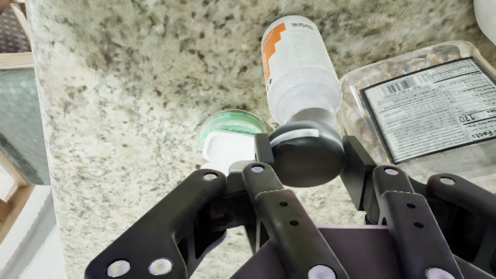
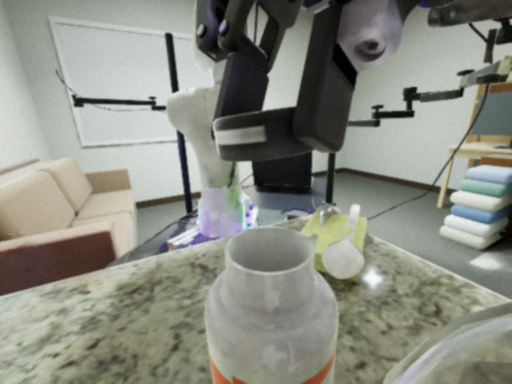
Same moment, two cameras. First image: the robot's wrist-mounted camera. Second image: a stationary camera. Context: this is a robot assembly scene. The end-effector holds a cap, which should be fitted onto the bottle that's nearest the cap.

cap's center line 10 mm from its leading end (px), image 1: [304, 161]

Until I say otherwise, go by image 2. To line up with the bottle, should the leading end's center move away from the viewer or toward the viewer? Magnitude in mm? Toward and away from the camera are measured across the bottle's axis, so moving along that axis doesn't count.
toward, 19.2 mm

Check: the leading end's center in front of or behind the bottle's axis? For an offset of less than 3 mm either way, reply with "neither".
behind
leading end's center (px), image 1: [302, 145]
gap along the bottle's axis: 31.3 mm
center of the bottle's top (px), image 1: [310, 125]

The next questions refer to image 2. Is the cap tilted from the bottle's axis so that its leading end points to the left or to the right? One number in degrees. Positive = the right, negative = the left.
6
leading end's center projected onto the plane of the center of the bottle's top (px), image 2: [270, 222]
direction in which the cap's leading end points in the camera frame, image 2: [0.14, 0.94, 0.31]
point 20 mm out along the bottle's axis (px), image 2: [267, 192]
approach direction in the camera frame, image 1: [-0.04, -0.72, 0.70]
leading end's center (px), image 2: [269, 150]
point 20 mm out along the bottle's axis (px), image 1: [316, 148]
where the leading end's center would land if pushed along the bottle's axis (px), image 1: [294, 107]
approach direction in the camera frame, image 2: [0.04, 0.95, 0.30]
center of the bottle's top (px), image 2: [268, 245]

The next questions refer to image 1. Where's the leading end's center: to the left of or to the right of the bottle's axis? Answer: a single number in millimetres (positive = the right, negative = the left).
-7.2

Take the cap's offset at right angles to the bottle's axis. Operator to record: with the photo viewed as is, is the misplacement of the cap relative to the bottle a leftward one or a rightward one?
Leftward
